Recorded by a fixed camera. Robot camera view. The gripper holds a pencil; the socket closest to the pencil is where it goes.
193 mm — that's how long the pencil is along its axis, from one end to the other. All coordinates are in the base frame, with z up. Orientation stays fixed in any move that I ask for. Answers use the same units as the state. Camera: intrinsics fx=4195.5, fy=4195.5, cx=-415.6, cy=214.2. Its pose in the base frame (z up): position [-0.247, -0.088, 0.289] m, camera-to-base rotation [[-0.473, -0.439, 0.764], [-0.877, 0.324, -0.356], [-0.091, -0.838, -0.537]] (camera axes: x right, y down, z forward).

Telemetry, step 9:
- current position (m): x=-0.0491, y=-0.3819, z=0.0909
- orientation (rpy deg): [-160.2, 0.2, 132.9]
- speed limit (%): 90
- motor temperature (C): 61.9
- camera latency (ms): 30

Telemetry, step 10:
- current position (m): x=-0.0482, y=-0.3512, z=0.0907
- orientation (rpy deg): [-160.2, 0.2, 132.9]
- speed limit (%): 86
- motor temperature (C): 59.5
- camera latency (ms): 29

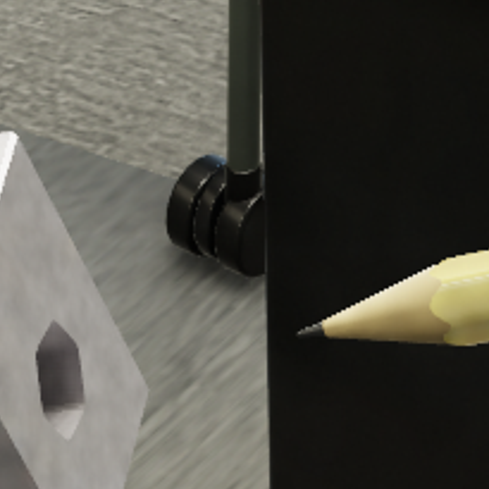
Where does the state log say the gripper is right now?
x=-0.0482, y=-0.3512, z=0.0907
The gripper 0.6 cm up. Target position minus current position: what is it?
x=0.0000, y=0.0000, z=0.0060
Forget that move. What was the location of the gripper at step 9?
x=-0.0491, y=-0.3819, z=0.0909
